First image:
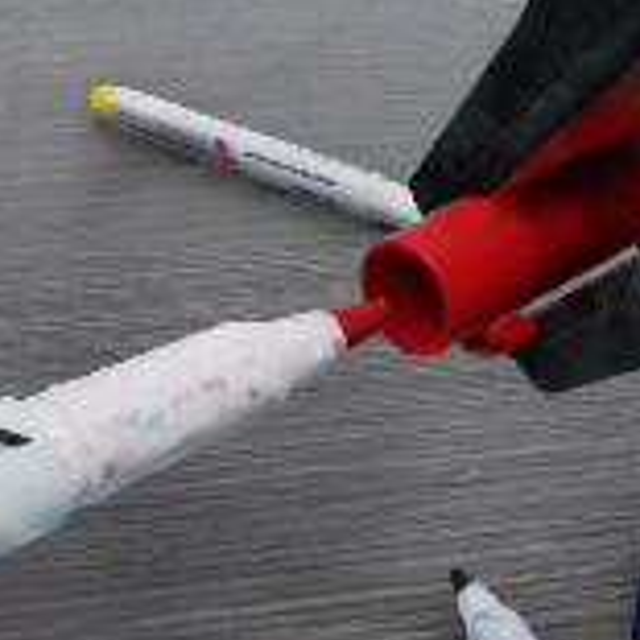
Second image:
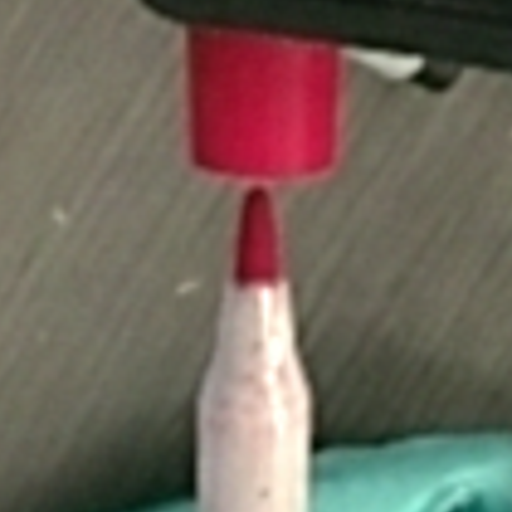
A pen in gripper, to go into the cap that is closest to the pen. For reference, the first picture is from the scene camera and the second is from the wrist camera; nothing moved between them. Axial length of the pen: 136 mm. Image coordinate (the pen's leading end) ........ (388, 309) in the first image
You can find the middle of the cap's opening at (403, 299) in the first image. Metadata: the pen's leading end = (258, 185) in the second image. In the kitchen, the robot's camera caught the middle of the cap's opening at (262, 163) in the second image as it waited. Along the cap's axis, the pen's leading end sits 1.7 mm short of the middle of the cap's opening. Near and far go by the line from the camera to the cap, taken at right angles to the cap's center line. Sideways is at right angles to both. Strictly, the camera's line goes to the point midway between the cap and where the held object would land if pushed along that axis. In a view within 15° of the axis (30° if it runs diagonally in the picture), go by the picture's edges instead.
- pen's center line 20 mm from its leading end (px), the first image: (203, 388)
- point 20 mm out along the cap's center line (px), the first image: (228, 393)
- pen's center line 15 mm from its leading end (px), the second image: (255, 381)
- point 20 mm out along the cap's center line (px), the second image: (259, 418)
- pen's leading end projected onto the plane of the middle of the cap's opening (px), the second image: (258, 162)
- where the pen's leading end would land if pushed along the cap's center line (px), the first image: (402, 302)

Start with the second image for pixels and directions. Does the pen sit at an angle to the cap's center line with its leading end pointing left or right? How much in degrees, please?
0.2° right

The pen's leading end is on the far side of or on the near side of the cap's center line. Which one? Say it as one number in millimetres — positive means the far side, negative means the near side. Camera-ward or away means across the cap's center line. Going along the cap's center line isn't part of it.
0.2

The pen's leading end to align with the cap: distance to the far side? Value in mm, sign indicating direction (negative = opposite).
-0.2

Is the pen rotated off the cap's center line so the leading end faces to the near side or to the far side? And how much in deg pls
3.8° to the far side

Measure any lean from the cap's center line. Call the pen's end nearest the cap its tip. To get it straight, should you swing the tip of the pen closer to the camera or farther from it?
closer

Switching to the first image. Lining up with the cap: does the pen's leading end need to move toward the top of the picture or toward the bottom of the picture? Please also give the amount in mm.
0.1 mm up
